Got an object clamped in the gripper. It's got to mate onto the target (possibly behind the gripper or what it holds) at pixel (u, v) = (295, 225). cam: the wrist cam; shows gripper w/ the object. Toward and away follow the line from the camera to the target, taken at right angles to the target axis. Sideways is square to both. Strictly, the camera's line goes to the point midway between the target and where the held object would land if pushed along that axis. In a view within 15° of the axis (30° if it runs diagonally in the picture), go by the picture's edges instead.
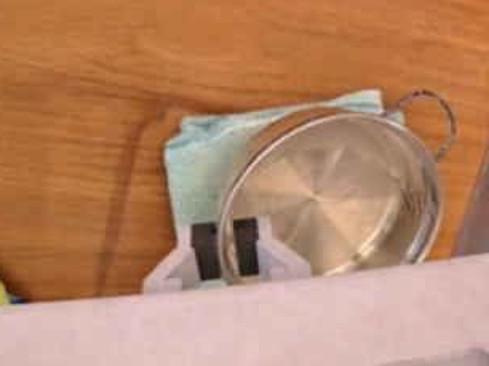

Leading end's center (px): (313, 199)
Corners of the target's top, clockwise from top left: (165, 130), (406, 104), (389, 293), (192, 334)
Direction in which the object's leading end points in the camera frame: [-0.25, -0.46, 0.85]
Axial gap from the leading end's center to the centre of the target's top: 5 mm
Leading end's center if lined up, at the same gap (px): (299, 230)
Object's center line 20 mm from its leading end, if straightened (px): (329, 219)
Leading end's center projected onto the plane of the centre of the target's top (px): (308, 194)
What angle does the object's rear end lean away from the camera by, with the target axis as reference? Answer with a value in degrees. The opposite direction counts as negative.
1
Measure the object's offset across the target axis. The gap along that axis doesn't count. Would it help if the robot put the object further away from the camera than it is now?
Yes
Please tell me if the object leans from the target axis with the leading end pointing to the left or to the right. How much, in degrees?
1 degree right
